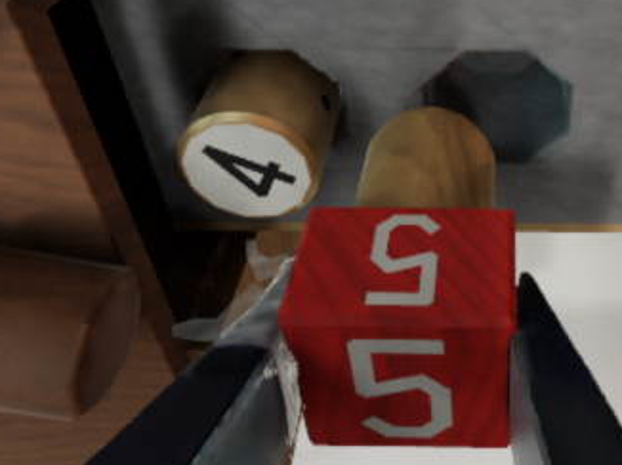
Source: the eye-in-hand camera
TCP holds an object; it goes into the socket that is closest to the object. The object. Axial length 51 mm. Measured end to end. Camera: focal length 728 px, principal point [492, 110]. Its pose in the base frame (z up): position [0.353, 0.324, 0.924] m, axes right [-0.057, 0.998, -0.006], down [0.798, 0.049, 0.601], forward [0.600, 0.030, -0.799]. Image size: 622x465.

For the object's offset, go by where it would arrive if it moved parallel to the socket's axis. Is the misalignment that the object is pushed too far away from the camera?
Yes
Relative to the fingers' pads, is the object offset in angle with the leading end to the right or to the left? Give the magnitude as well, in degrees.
1° right
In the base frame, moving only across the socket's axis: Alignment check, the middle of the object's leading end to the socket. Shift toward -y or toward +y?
+y
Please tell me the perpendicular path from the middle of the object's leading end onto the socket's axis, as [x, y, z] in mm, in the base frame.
[-4.3, 12.1, 0.0]
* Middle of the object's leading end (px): [432, 150]
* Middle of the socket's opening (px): [497, 112]
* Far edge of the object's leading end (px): [431, 193]
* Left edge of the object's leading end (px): [374, 147]
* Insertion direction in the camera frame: [0.01, -0.60, 0.80]
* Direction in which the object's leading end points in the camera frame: [0.01, -0.59, 0.80]
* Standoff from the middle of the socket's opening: 7 mm
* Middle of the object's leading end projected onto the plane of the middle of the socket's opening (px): [435, 126]
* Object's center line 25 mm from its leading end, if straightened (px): [421, 248]
